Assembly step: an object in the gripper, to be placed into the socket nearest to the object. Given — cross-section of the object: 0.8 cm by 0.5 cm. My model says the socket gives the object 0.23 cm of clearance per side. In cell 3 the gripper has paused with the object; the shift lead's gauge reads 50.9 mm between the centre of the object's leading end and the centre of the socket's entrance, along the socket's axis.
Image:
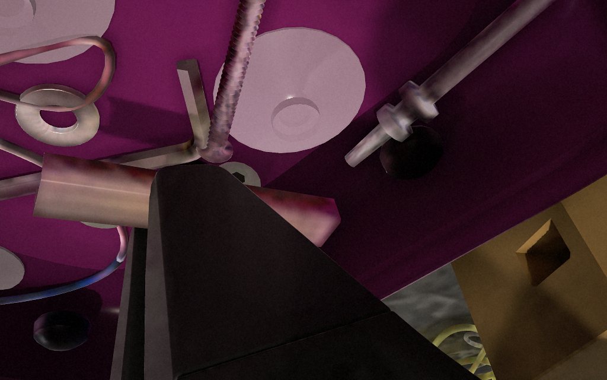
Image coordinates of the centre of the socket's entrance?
(542, 253)
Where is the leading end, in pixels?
(326, 224)
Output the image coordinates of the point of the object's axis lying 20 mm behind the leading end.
(220, 209)
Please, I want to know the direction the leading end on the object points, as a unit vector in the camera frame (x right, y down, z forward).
[0.86, 0.14, 0.49]
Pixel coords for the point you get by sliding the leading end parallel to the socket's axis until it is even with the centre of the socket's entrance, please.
(551, 243)
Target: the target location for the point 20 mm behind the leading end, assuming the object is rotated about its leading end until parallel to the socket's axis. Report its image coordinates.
(214, 214)
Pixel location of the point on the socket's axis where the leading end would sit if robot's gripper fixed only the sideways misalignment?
(320, 236)
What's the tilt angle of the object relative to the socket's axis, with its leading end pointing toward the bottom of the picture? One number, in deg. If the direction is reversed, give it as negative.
2.0
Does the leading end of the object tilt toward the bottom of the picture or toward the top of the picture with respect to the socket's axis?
down
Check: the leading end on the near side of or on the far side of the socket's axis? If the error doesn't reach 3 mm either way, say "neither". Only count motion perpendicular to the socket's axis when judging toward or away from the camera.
neither
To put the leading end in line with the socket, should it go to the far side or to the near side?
far side
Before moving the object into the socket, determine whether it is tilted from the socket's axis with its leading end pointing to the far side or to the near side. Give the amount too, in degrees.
9.8° to the far side
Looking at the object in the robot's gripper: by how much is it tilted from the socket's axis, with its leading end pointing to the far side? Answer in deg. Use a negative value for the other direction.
9.8
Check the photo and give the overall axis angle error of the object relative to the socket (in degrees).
10.0
